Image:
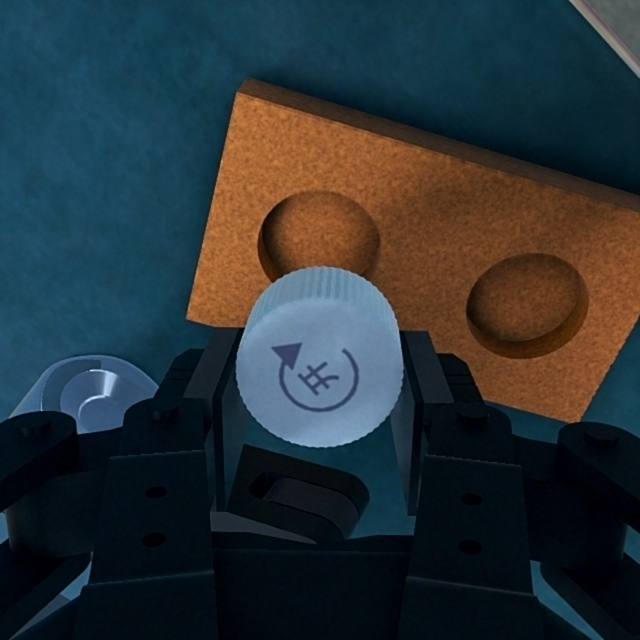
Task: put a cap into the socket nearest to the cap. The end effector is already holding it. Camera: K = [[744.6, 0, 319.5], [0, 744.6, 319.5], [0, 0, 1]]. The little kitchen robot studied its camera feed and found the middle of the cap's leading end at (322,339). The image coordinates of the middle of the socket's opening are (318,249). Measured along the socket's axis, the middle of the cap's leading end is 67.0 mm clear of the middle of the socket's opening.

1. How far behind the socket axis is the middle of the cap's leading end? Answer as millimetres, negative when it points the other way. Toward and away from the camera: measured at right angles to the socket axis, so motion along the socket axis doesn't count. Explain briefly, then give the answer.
Leading end at (322,339), socket at (318,249)
Gap along the axis ≈ 67.0 mm
Pushed straight in, it lands at (334,219)
Its miss has a component of 30.8 px toward the viewer
Scale that way ≈ 3.2 px/mm
Offset = 30.8 / 3.2 = 9.6 mm
Answer: -9.6

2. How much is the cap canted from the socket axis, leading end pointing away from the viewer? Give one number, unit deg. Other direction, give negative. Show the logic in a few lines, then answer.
Leading end at (322,339)
10 mm back along its center line: (320,358)
If it were straight, that would be at (319,364)
The difference has a component of 6.5 px toward the viewer
At about 4.31 px/mm, that's 6.5 / 4.31 = 1.5 mm
Its back end leans asin(1.5 / 10) = 9° that way, so its leading end points away from the viewer
Answer: 9
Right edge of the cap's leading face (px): (398,347)
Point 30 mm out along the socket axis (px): (312,296)
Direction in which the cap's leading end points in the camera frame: [0.04, -0.35, 0.94]
